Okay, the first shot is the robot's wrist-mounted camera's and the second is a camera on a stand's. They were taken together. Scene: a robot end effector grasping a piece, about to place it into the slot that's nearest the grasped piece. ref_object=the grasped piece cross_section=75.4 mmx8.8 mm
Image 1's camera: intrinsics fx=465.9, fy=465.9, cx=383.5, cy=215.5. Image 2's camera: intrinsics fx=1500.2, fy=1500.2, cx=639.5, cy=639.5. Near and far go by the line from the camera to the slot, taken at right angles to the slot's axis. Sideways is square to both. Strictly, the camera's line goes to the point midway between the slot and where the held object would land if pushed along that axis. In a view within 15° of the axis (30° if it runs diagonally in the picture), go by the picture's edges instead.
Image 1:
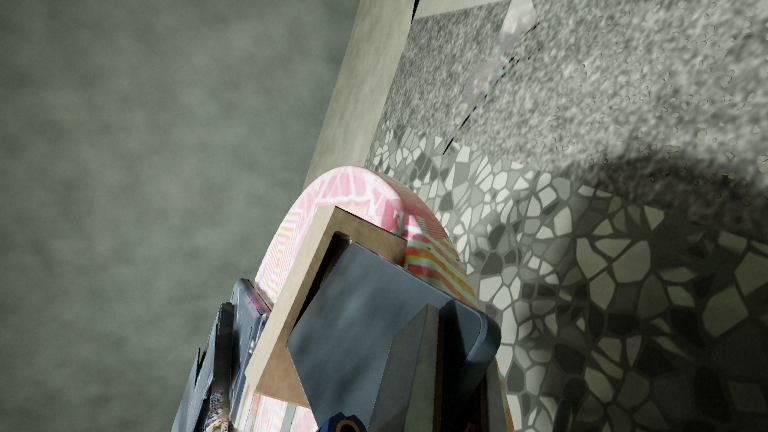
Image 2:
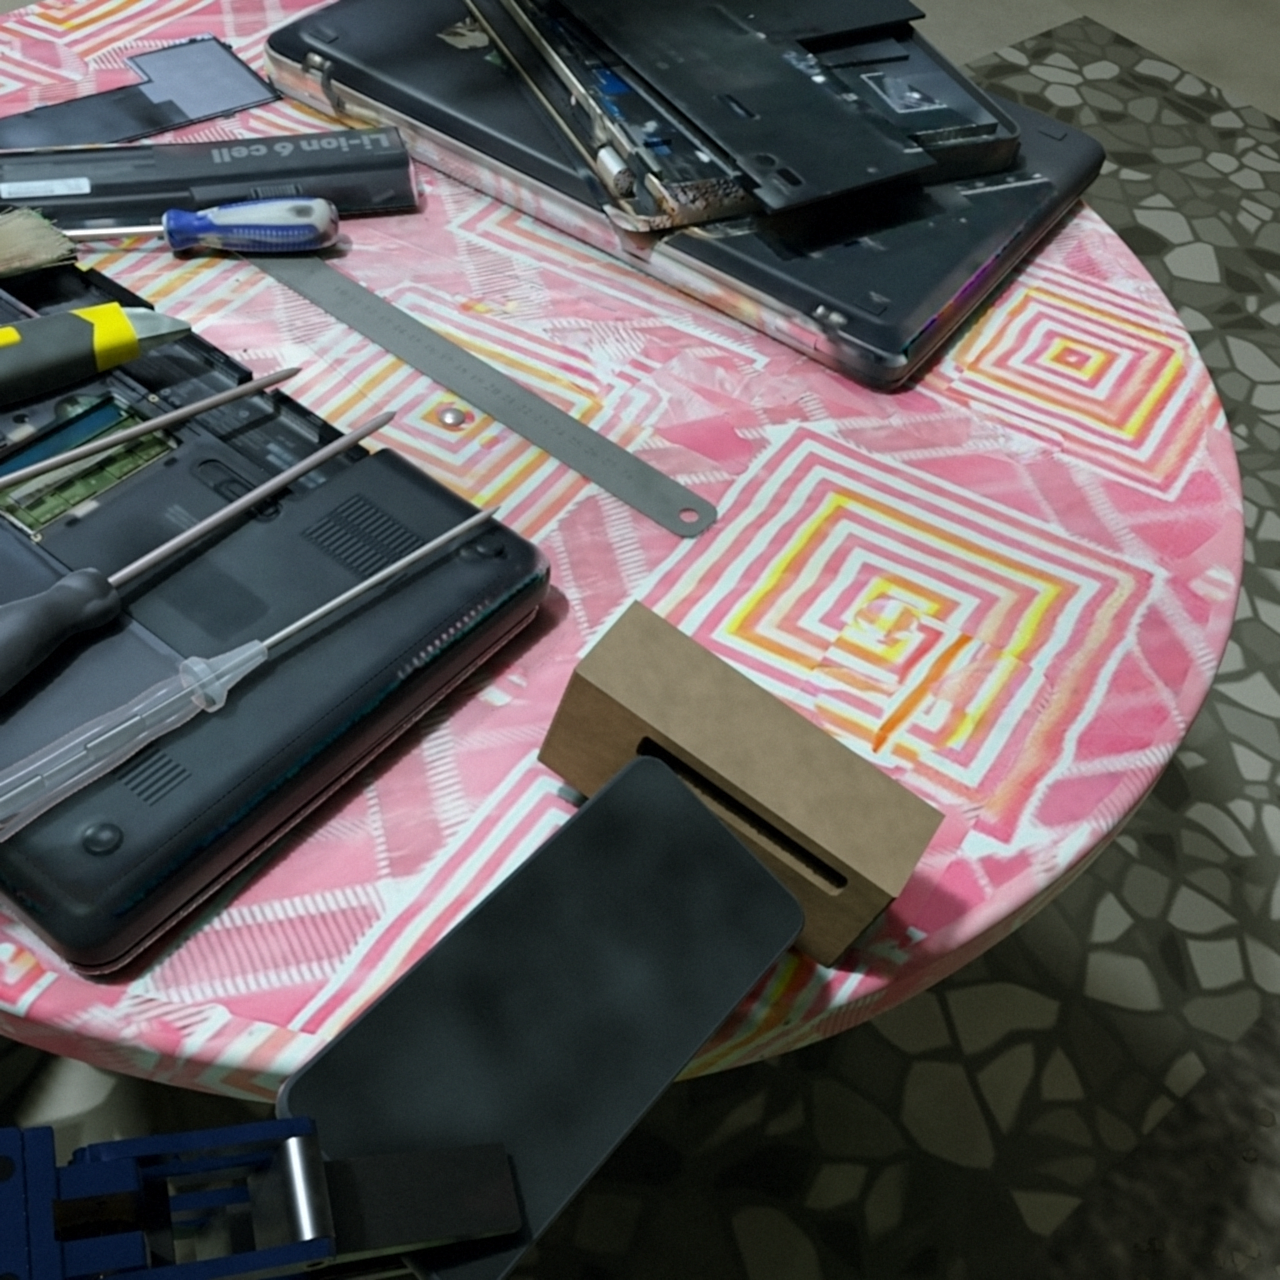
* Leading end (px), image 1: (323, 293)
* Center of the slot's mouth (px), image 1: (319, 291)
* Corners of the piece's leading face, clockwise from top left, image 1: (347, 244), (358, 251), (298, 343), (287, 337)
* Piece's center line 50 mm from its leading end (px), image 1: (343, 318)
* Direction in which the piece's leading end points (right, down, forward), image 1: [-0.33, -0.10, 0.94]
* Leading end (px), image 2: (727, 833)
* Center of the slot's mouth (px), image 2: (739, 816)
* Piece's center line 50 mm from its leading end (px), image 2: (631, 933)
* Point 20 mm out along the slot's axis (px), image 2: (708, 859)
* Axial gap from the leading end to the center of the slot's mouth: 8.3 mm
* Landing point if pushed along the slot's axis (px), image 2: (739, 816)
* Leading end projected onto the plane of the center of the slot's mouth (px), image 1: (319, 291)
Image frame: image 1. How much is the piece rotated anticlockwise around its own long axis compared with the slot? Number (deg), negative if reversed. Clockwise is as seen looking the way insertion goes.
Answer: -8
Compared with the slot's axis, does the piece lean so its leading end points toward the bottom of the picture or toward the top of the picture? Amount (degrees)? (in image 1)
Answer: Up, 7 degrees
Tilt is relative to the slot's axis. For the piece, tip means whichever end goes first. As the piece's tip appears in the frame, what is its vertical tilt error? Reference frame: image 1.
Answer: Tip tilted up
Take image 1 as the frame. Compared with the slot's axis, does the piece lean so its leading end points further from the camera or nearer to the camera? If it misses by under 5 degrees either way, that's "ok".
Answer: ok
